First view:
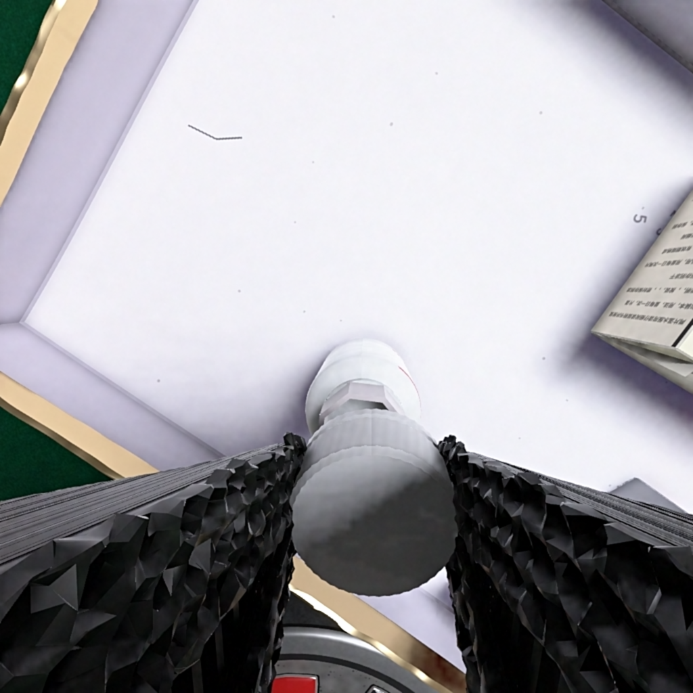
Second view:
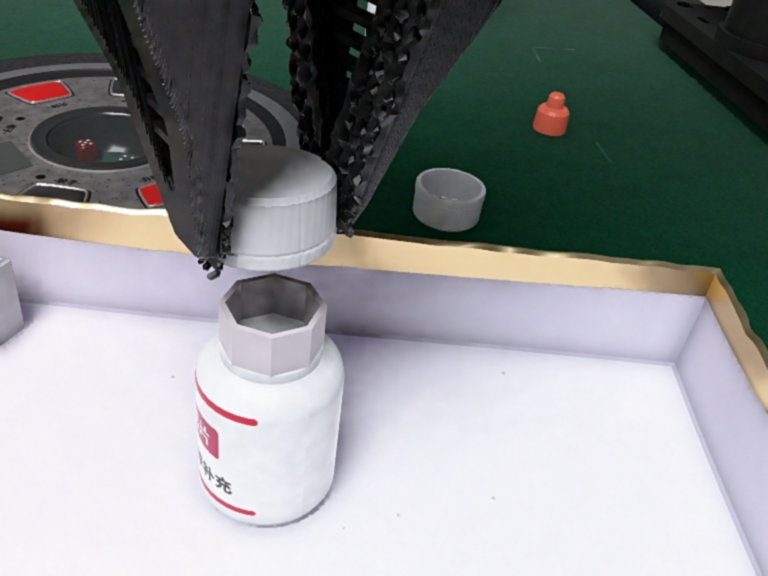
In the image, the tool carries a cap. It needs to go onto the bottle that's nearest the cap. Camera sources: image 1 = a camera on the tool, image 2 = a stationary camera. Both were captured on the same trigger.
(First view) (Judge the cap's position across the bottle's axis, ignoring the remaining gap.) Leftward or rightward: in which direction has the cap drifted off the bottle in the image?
Rightward

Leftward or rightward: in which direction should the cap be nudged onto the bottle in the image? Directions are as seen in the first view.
Leftward

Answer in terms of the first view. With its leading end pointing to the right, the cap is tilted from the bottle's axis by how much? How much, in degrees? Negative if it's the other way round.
0.5

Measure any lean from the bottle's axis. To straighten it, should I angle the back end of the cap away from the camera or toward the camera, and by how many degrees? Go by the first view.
Toward the camera, 4.7 degrees

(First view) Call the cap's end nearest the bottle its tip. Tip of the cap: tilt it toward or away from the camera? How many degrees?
Away, 4.7°
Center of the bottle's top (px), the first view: (361,437)
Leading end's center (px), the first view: (372,475)
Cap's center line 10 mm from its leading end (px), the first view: (372,508)
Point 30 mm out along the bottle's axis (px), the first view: (359,507)
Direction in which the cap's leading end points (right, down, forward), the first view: [0.07, -0.24, 0.97]
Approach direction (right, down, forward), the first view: [0.06, -0.16, 0.99]
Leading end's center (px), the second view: (265,236)
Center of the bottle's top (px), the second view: (273,303)
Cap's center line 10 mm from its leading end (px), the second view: (265,193)
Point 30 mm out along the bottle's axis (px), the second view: (277,188)
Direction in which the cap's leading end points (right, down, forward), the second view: [-0.07, 0.85, 0.52]
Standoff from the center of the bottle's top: 18.9 mm
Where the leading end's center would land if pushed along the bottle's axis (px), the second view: (263,307)
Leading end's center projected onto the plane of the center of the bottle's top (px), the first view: (371,437)
